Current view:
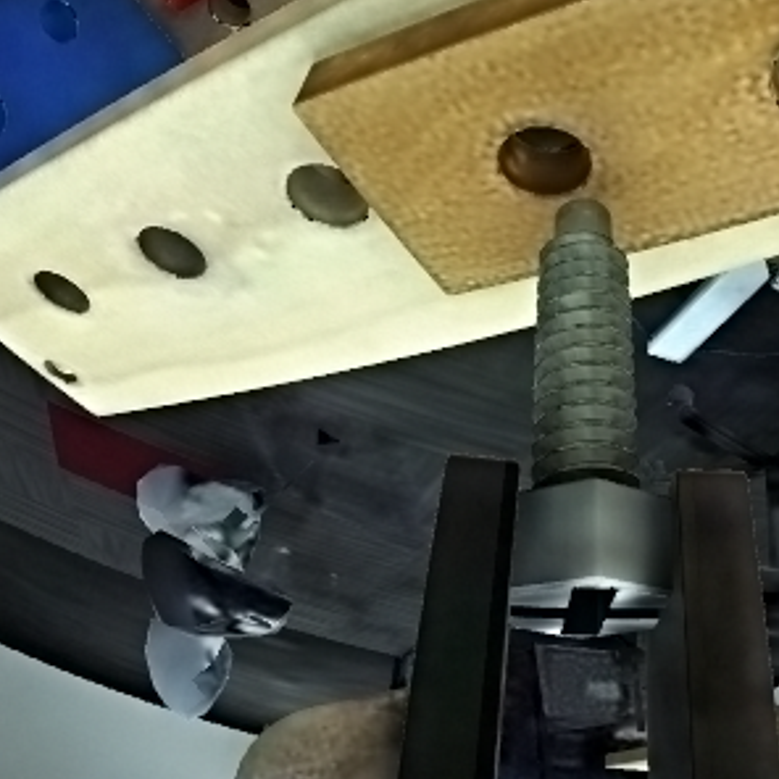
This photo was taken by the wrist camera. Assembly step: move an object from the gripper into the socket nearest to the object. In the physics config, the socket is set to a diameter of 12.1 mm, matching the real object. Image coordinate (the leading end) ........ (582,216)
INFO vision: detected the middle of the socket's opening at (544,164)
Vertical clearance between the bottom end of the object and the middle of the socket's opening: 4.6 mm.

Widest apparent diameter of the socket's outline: 95 px
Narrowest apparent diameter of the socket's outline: 68 px
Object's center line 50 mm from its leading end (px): (586,601)

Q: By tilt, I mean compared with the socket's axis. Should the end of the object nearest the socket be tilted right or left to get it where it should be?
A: right
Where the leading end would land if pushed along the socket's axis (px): (584,191)
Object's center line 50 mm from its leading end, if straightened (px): (555,601)

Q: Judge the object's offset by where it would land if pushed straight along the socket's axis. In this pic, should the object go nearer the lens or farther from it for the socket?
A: Nearer

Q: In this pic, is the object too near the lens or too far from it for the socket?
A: Too far
